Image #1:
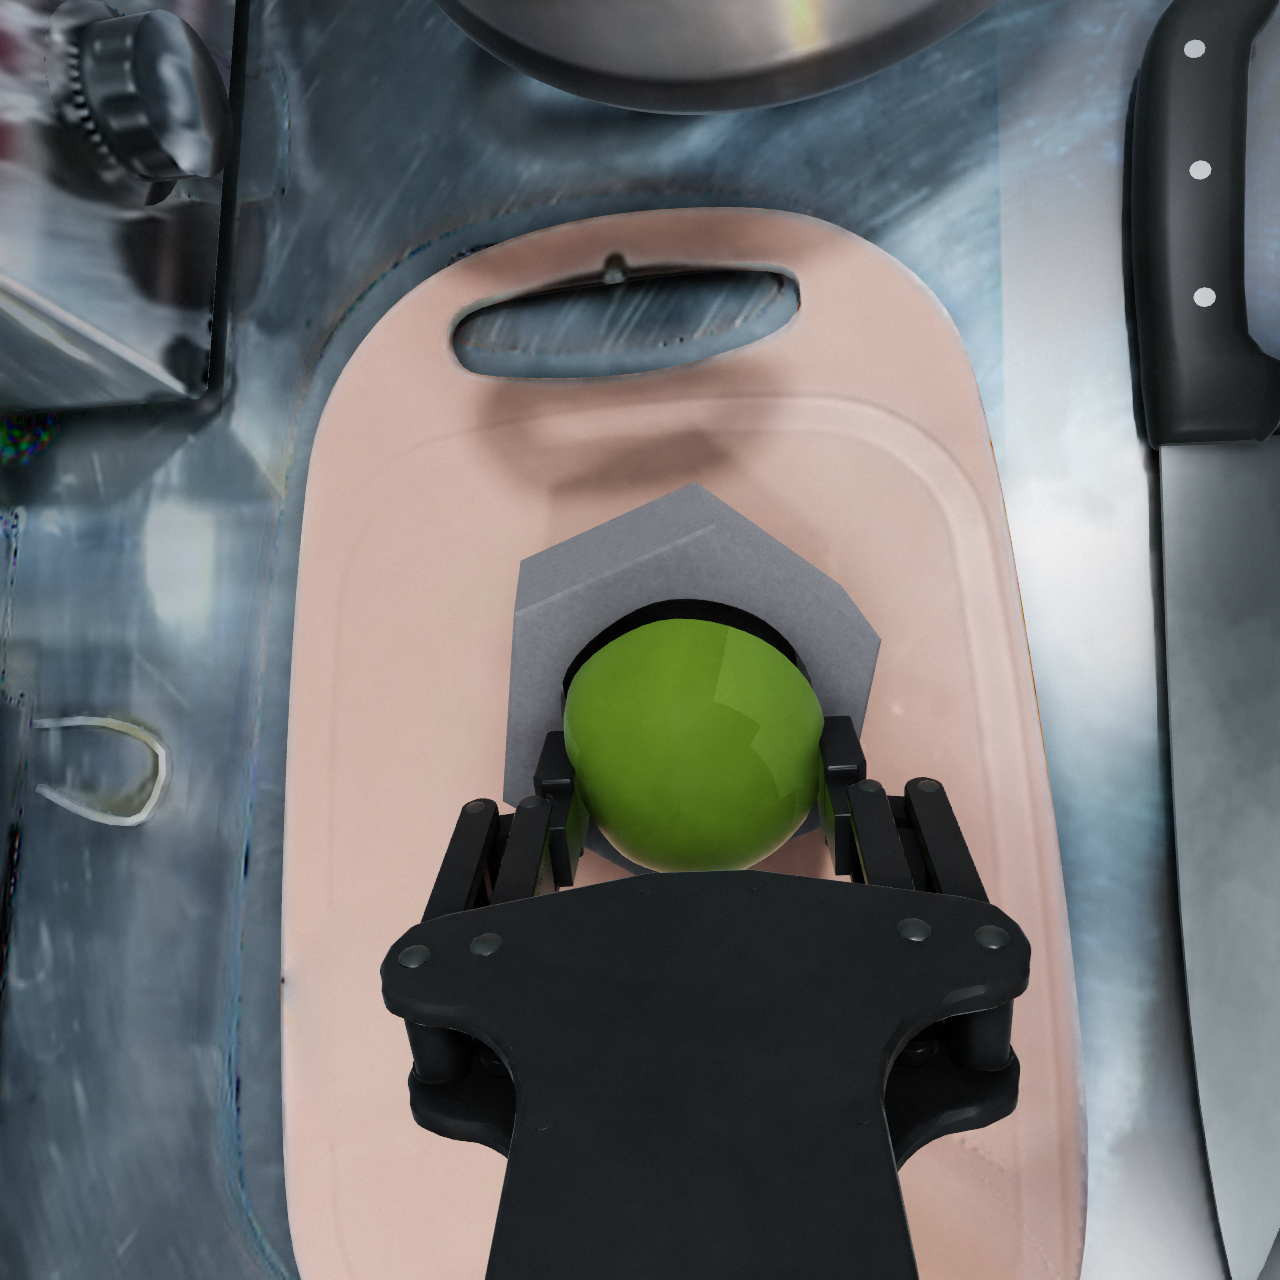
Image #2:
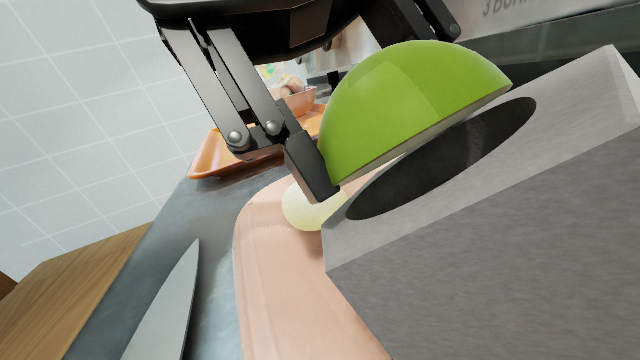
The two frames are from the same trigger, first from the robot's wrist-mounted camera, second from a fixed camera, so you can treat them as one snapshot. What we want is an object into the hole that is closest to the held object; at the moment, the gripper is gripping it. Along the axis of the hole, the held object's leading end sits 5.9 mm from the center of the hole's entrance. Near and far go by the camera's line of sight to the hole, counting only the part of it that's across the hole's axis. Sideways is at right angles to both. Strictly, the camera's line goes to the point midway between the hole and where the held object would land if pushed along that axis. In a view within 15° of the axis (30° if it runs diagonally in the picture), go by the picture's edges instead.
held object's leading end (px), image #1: [694, 738]
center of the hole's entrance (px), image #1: [688, 723]
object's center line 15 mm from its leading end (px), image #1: [689, 781]
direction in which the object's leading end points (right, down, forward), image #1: [0.11, -0.47, 0.88]
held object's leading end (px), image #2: [403, 150]
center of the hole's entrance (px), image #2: [417, 164]
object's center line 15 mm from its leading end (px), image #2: [379, 110]
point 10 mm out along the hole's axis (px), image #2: [397, 138]
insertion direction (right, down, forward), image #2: [0.61, 0.79, -0.01]
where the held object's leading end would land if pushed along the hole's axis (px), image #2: [415, 165]
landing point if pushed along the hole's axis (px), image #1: [690, 724]
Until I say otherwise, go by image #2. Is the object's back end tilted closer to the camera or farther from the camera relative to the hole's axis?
farther
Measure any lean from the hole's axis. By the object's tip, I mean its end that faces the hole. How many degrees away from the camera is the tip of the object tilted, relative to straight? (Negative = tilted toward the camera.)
-9.4°
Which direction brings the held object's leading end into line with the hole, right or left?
right
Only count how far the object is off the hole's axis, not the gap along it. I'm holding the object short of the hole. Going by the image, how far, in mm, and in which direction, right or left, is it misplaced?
0.7 mm, left
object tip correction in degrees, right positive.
6.1
